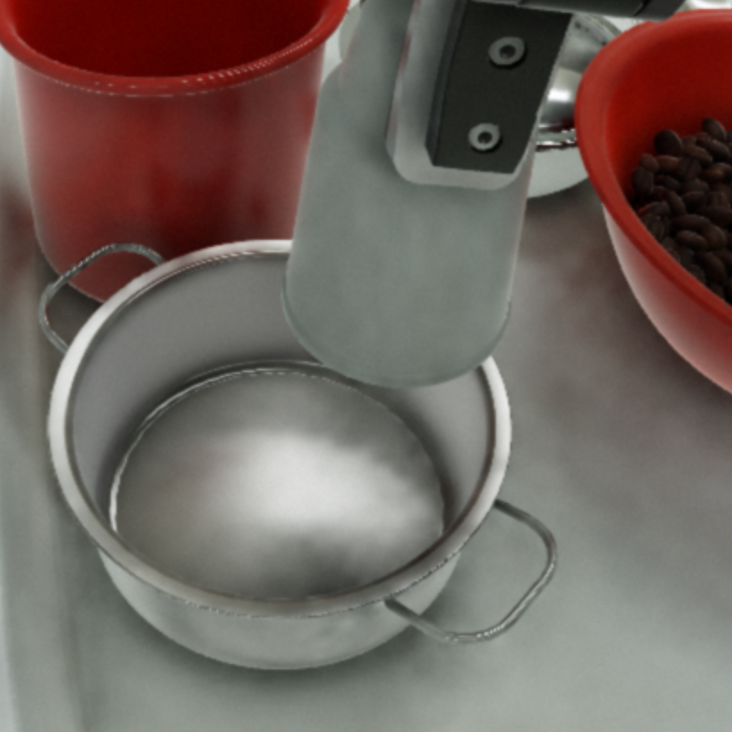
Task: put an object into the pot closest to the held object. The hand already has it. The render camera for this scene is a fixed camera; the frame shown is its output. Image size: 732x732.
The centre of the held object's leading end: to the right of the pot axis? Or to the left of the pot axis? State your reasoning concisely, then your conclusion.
Lower end at [396, 299], pot at [279, 404]
Gap along the axis ≈ 19.7 mm
Pushed straight in, it lands at [386, 360]
Its miss has a component of 103.5 px to the right
Scale that way ≈ 4.66 px/mm
Offset = 103.5 / 4.66 = 22.2 mm
=> Right
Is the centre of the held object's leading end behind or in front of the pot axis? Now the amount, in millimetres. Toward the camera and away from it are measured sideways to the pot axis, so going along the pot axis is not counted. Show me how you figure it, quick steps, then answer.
Lower end at [396, 299], pot at [279, 404]
Gap along the axis ≈ 19.7 mm
Pushed straight in, it lands at [386, 360]
Its miss has a component of 52.9 px away from the viewer
Scale that way ≈ 3.68 px/mm
Offset = 52.9 / 3.68 = 14.4 mm
=> 14.4 mm behind
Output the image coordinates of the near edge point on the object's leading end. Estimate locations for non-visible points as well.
[391, 389]
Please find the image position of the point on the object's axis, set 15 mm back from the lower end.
[404, 247]
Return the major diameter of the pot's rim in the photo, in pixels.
427
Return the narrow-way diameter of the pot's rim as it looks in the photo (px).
345
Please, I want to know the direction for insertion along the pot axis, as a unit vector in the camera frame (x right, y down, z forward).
[-0.24, 0.62, 0.74]
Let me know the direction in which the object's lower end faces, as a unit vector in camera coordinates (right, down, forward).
[-0.25, 0.62, 0.74]
